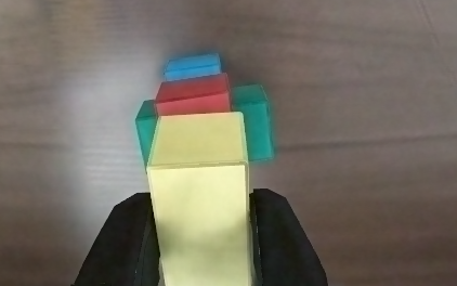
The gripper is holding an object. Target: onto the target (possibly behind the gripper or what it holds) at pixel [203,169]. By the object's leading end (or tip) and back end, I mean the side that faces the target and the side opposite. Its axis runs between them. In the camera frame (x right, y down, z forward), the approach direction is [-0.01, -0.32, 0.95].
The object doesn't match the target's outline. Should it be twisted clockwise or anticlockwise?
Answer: anticlockwise
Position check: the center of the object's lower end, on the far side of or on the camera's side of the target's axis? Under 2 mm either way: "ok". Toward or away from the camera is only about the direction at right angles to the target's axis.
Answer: ok
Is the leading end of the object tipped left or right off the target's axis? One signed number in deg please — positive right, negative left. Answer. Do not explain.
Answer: 0
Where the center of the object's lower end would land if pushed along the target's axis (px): [205, 169]
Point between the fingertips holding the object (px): [204, 215]
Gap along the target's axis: 14 mm
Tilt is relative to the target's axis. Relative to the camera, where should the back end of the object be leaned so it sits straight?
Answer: Toward the camera
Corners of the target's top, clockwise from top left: [152, 101], [230, 89], [250, 231], [180, 240]
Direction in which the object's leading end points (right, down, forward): [-0.01, -0.50, 0.87]
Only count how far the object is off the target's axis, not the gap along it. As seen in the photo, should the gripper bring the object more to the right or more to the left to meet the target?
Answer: It should bring it more to the left.
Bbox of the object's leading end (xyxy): [157, 110, 245, 248]
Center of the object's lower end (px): [205, 186]
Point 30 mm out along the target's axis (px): [203, 209]
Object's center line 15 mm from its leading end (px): [205, 214]
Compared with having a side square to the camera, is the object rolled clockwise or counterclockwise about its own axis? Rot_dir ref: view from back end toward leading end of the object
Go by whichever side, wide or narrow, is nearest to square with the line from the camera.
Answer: Counterclockwise
